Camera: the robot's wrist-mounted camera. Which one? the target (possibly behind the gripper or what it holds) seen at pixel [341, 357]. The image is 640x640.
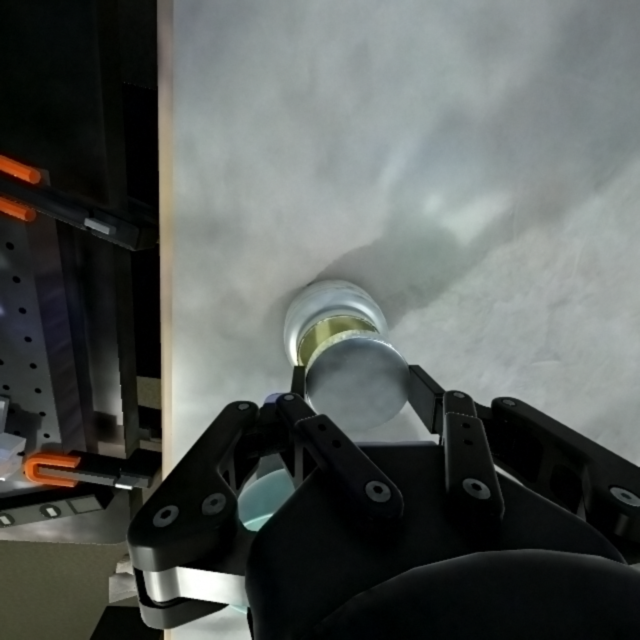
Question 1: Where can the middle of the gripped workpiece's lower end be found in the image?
(355, 376)

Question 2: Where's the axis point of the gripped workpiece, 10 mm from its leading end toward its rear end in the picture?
(358, 384)

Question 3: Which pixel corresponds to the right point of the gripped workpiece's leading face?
(404, 362)

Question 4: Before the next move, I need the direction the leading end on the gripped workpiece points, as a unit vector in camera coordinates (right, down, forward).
[-0.02, -0.30, 0.95]

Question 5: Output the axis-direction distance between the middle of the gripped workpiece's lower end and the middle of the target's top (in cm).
1.0 cm

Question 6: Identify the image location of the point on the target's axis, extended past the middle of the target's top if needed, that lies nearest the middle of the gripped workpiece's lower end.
(343, 364)

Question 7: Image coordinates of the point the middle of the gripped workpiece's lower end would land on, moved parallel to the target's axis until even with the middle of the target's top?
(353, 368)

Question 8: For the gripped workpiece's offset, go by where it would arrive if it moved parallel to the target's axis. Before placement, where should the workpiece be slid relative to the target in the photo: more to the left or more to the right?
It should be slid more to the left.

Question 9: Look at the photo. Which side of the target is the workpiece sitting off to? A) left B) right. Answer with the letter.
B

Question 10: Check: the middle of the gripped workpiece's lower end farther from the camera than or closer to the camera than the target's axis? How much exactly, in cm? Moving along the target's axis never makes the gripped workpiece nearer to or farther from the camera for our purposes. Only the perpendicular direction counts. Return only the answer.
Farther, 1.1 cm

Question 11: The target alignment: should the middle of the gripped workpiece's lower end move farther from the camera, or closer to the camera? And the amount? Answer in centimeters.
Closer, 1.1 cm

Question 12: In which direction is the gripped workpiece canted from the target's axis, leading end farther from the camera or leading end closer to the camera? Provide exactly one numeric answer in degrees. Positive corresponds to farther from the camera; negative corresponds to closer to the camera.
+3

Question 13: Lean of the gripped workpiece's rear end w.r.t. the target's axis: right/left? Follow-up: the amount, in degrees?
Left, 2 degrees
